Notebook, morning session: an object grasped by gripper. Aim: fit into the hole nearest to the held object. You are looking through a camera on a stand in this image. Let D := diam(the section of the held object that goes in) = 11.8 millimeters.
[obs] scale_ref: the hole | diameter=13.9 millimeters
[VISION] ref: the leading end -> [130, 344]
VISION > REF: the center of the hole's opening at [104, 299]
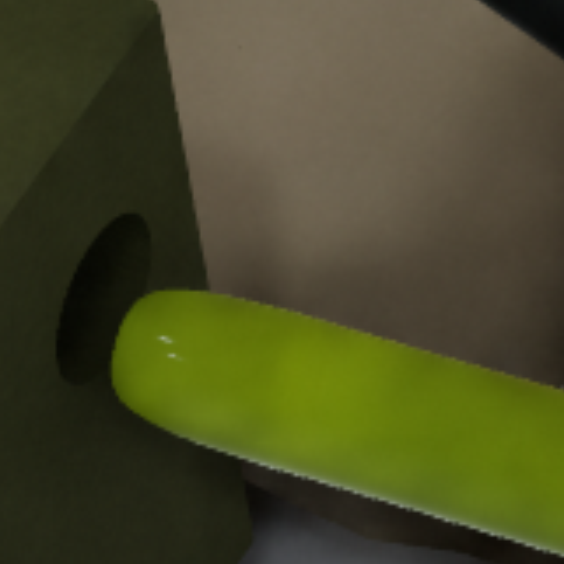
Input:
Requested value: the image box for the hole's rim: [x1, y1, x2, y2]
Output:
[56, 212, 151, 385]
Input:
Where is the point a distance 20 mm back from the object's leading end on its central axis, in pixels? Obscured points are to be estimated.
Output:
[368, 414]
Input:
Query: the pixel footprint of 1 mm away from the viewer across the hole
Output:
5.3
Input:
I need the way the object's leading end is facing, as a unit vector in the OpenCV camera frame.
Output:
[-0.88, -0.25, 0.40]
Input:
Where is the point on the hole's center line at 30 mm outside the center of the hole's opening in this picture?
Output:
[451, 433]
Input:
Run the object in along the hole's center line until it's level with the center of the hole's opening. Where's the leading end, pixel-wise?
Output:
[112, 337]
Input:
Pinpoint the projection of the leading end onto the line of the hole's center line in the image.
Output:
[122, 306]
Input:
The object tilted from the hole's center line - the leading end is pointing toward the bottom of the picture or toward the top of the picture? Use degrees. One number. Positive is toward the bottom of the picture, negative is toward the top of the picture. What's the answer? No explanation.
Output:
5
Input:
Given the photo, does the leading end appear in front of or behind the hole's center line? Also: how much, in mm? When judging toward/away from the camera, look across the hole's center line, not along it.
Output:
4 mm behind
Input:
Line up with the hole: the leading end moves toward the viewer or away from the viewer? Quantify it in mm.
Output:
4 mm toward
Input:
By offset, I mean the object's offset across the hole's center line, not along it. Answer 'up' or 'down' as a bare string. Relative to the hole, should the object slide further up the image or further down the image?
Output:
up
